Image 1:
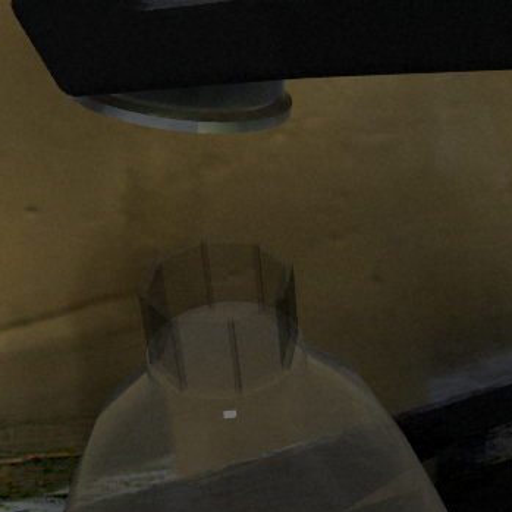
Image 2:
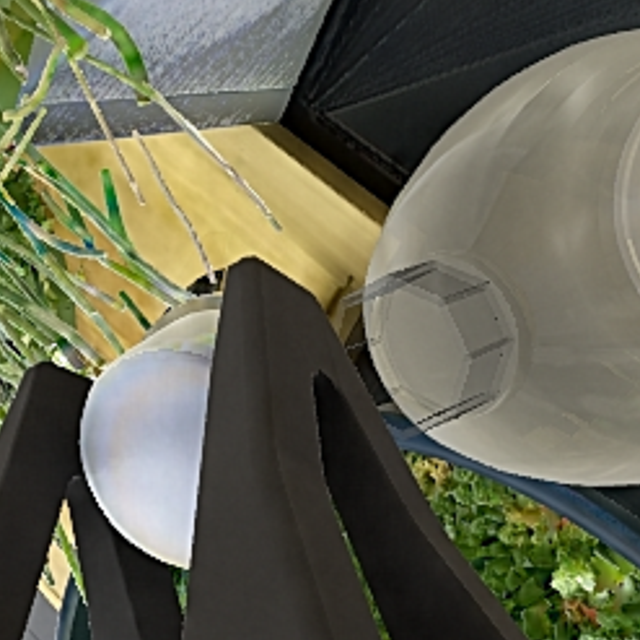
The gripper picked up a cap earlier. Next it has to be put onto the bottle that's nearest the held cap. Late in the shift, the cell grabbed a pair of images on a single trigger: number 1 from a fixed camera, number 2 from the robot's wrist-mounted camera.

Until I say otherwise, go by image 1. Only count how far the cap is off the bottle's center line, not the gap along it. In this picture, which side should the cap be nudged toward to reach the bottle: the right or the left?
It should be nudged toward the right.
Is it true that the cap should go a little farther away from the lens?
Yes
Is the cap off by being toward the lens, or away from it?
Toward the lens, 3 mm.
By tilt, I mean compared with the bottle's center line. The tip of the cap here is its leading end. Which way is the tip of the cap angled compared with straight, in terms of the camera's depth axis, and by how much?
Toward the camera, 8°
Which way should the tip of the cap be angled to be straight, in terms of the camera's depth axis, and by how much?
Away from the camera, 8°
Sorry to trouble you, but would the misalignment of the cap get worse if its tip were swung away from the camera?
No
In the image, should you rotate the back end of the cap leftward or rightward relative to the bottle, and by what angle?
Leftward, 14°
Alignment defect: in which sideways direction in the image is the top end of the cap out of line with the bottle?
Right
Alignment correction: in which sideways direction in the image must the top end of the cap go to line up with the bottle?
Left
